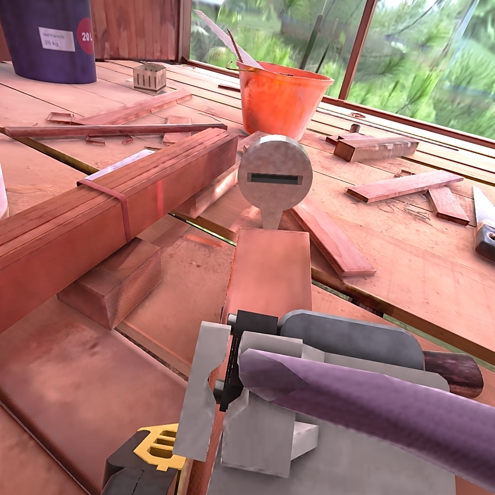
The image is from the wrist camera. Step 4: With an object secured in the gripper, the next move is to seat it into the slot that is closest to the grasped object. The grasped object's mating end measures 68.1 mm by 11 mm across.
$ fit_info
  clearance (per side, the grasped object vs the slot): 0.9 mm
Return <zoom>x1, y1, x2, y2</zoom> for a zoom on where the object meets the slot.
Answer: <zoom>160, 90, 410, 340</zoom>
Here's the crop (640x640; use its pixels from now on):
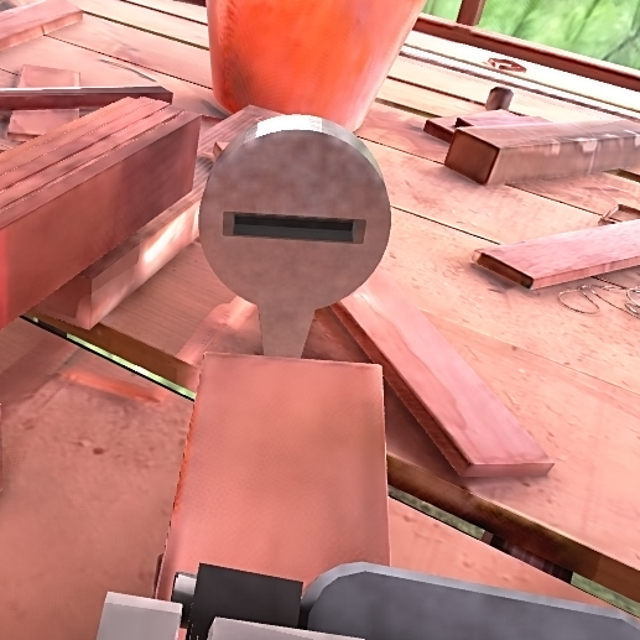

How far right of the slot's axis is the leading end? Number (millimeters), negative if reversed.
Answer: 0.4

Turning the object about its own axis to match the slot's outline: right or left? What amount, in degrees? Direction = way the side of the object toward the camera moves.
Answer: 0°

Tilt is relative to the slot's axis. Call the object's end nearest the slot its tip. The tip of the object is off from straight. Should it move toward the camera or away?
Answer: away

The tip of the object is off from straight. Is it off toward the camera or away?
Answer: toward

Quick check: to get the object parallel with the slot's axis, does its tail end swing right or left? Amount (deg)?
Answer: Right, 1°

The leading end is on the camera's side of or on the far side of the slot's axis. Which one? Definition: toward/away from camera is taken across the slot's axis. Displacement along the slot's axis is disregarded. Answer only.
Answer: Camera's side

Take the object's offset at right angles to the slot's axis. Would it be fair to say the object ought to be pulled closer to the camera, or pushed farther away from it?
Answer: pushed

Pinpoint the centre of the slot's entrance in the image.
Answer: [293, 227]

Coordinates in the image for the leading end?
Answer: [291, 367]

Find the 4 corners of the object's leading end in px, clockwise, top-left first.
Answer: [204, 349], [382, 363], [377, 385], [204, 372]

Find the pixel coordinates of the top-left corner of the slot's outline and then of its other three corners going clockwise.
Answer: [232, 213], [356, 220], [353, 242], [232, 234]

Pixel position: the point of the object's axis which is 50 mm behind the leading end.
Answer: [287, 458]

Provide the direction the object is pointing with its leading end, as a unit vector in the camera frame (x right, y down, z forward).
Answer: [0.10, -0.65, 0.75]

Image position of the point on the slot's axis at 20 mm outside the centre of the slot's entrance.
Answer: [293, 242]

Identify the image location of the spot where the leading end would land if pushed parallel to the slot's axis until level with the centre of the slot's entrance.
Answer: [294, 210]

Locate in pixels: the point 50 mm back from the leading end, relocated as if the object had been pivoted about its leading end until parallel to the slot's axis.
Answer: [290, 449]
